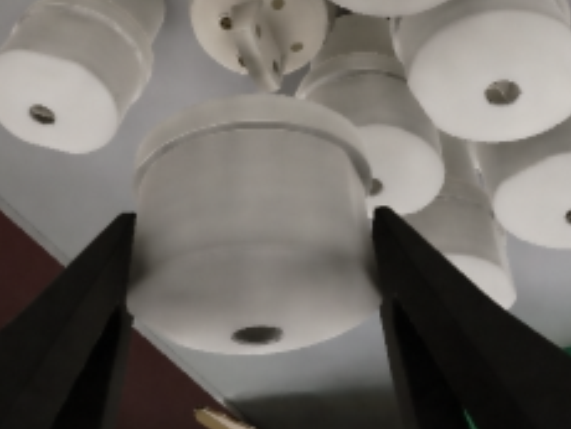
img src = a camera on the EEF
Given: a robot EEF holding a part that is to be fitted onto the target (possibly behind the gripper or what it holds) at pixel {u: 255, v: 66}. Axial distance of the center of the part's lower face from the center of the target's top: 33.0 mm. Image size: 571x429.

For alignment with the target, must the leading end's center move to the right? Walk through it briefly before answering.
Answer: Leading end at (252, 167), target at (255, 66)
Gap along the axis ≈ 33.0 mm
Pushed straight on, it lands at (269, 67)
Its miss has a component of 14.8 px to the right
Scale that way ≈ 3.6 px/mm
Offset = 14.8 / 3.6 = 4.1 mm
Answer: no

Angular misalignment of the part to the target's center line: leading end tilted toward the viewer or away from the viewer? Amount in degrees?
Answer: toward, 5 degrees

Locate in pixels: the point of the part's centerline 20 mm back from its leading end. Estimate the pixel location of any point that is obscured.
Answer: (255, 265)

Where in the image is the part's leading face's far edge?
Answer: (238, 223)

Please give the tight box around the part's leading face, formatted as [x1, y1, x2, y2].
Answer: [135, 92, 366, 223]

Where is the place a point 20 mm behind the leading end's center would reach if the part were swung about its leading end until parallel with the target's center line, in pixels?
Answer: (236, 257)

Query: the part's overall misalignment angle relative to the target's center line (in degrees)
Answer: 13 degrees
